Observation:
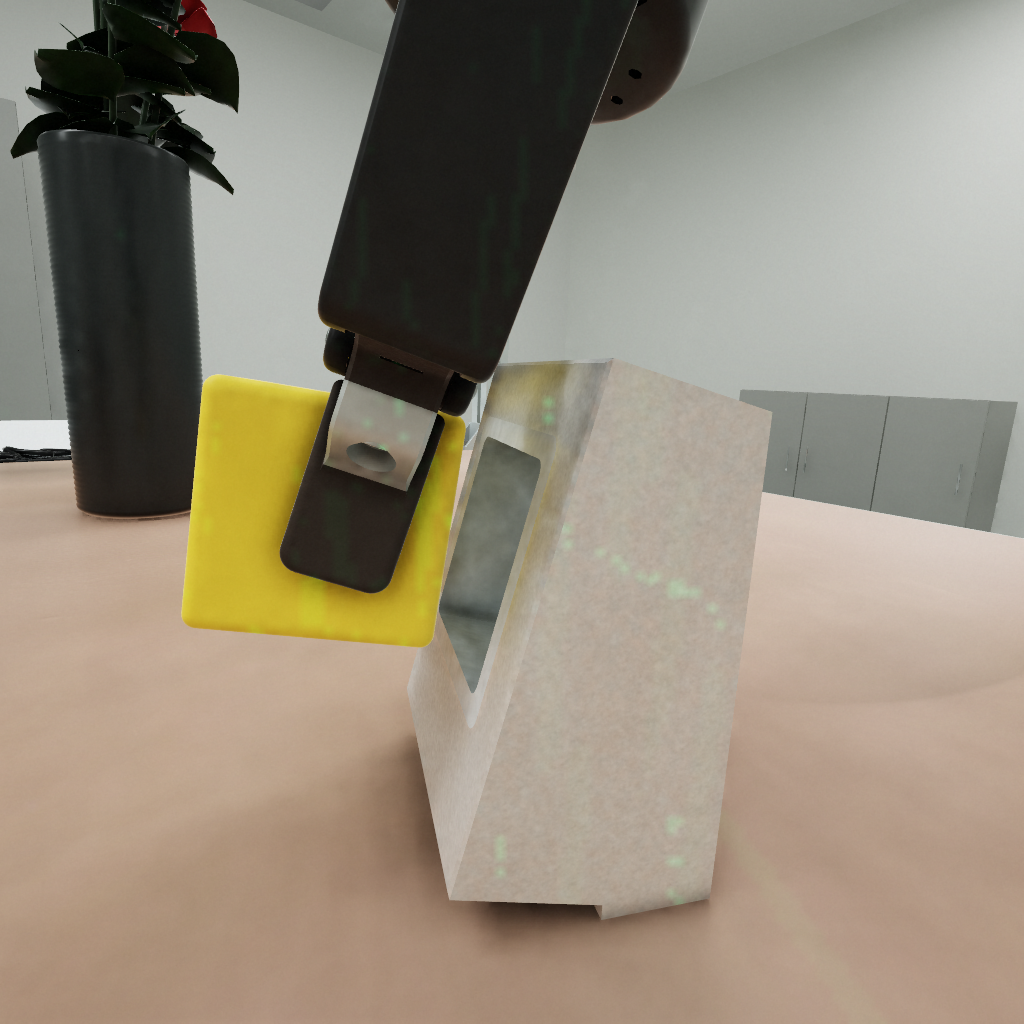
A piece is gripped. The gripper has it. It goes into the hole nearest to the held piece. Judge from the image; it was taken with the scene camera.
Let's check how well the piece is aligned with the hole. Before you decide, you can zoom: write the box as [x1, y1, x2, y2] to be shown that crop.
[150, 300, 700, 850]
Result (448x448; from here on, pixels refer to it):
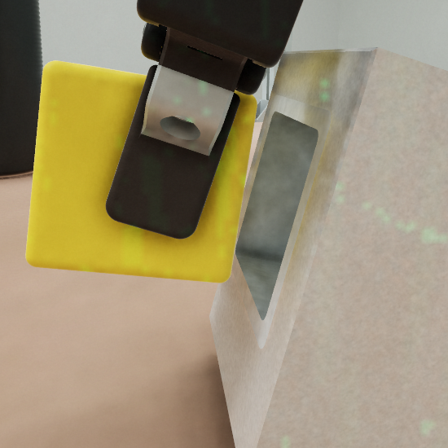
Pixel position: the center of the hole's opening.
[269, 202]
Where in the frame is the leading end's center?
[237, 176]
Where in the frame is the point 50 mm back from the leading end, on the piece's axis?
[61, 152]
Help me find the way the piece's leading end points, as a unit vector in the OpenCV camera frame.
[0.97, 0.13, 0.21]
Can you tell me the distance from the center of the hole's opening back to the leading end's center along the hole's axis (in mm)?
10.6 mm
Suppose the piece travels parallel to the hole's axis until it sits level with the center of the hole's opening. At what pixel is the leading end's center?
[270, 183]
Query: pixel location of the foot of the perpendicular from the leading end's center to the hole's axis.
[235, 195]
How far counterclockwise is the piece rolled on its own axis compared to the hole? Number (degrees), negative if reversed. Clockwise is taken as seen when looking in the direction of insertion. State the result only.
2
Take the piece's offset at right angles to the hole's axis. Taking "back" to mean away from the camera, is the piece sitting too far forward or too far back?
too far back
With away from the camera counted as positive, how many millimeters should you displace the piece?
-3.8 mm
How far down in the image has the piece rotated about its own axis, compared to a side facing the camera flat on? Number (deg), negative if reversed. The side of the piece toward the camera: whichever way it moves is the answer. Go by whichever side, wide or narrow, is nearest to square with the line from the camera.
10
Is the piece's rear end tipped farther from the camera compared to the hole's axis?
yes
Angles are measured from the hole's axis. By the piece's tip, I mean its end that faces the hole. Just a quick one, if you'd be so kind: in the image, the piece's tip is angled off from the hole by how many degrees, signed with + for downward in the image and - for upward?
-5°
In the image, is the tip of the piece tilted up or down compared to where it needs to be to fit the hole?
up
